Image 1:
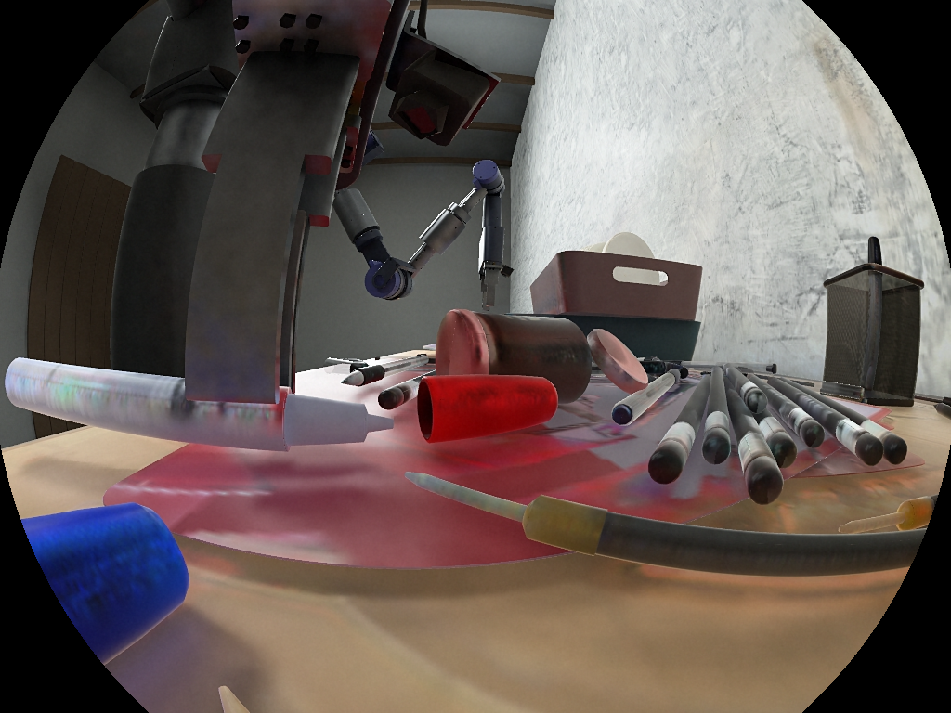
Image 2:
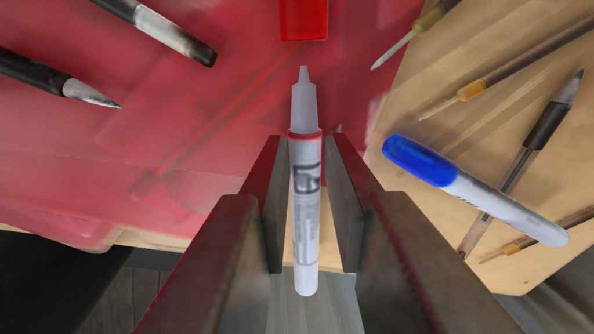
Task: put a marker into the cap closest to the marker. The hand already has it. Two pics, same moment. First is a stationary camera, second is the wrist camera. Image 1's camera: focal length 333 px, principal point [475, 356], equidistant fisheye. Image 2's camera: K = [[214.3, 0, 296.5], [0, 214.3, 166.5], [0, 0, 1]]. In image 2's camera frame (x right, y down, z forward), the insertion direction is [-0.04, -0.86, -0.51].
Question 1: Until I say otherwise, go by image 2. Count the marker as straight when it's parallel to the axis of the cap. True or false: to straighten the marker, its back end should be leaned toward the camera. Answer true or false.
false

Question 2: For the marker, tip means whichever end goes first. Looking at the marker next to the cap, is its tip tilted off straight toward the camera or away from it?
Its tip is tilted off away from the camera.

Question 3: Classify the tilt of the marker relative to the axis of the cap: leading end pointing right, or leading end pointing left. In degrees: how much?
right, 1 degree

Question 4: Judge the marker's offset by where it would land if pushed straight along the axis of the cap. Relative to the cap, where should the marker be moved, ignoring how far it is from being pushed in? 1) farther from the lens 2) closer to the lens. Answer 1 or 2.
2

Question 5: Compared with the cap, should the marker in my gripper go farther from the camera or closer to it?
It should go closer to the camera.
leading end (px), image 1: [393, 423]
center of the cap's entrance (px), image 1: [424, 409]
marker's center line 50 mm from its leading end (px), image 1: [189, 410]
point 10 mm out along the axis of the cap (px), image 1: [382, 412]
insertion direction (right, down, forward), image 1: [0.92, -0.01, 0.40]
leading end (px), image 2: [303, 65]
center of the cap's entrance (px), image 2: [303, 41]
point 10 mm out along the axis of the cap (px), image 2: [304, 73]
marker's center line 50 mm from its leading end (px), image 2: [303, 183]
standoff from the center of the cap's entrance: 7.8 mm
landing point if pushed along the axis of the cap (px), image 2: [303, 41]
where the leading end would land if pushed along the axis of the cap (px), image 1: [425, 421]
